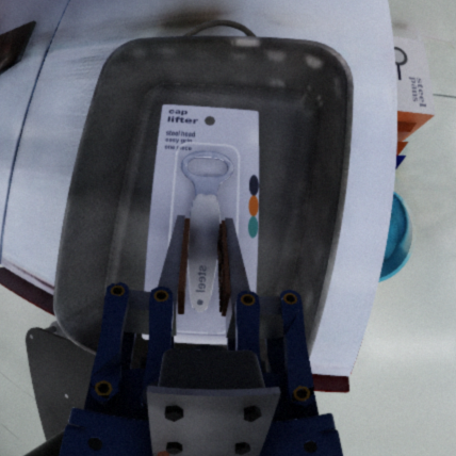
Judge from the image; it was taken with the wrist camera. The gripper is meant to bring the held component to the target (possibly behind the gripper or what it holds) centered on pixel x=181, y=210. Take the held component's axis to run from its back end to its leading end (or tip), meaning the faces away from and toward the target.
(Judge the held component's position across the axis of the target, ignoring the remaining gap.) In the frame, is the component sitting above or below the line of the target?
Below

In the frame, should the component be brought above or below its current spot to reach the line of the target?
Above

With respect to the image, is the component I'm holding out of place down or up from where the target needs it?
down

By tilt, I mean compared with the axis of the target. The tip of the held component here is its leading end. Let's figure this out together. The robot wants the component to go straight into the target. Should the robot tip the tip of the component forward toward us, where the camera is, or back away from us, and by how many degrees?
Forward toward us, 18 degrees.

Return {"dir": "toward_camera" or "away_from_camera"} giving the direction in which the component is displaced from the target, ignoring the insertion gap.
{"dir": "toward_camera"}

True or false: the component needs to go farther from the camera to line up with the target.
True

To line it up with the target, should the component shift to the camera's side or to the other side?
the other side

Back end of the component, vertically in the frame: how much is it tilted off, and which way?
8°, up

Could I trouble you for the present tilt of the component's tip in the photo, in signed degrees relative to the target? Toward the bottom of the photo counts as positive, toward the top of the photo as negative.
+8°
